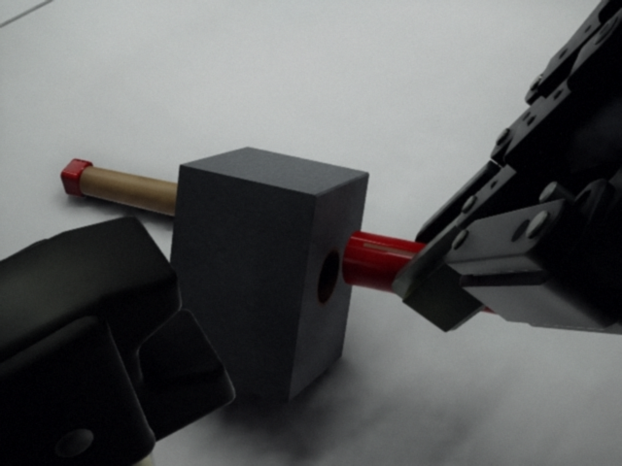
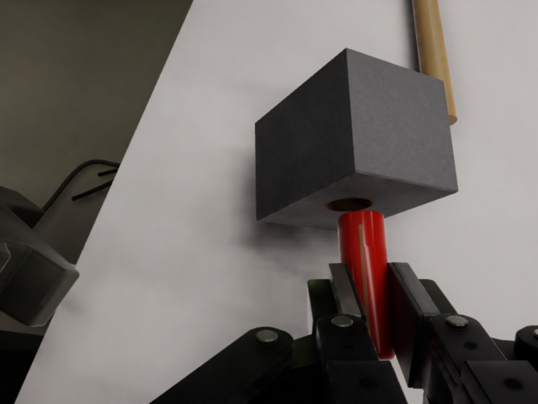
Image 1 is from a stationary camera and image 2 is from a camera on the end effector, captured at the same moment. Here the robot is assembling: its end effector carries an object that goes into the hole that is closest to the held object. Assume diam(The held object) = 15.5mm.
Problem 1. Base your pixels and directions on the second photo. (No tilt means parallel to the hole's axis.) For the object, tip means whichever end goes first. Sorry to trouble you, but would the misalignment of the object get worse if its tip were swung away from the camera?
Yes
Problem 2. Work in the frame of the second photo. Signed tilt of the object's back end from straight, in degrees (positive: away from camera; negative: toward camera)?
-3.8°
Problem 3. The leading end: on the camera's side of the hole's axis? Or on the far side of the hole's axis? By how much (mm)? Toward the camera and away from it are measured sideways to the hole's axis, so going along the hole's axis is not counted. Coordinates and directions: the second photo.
Camera's side, 7.5 mm
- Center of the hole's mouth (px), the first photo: [328, 276]
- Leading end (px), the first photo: [352, 257]
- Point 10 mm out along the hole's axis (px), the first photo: [360, 284]
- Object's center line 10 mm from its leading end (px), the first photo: [385, 264]
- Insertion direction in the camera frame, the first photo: [-0.92, -0.22, 0.34]
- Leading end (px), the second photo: [360, 217]
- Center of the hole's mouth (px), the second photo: [349, 204]
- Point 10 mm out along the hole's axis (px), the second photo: [351, 232]
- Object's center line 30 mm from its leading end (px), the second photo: [367, 307]
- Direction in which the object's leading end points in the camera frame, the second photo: [-0.01, -0.93, 0.36]
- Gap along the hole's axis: 7.0 mm
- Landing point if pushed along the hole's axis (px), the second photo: [358, 197]
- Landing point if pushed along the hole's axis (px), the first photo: [329, 251]
